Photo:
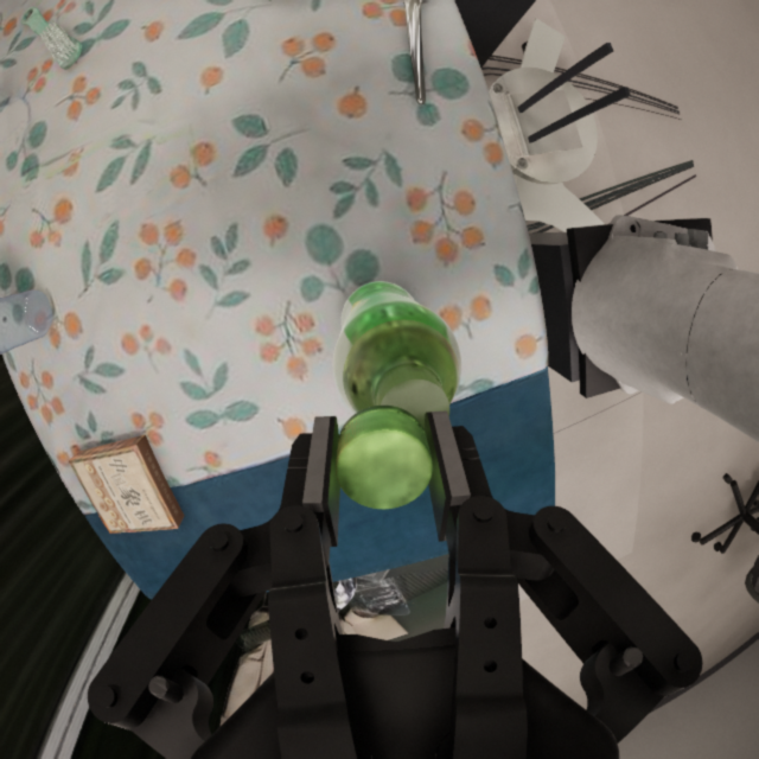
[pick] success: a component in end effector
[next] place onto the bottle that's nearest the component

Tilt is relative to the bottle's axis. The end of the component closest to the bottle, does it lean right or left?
It leans right.
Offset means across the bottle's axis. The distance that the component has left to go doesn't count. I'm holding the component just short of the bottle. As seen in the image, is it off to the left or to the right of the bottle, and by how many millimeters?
To the left, 13.4 mm
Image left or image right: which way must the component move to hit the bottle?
Image right
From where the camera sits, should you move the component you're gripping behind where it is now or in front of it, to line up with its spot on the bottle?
In front
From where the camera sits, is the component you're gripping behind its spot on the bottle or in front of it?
Behind
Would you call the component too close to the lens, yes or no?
No
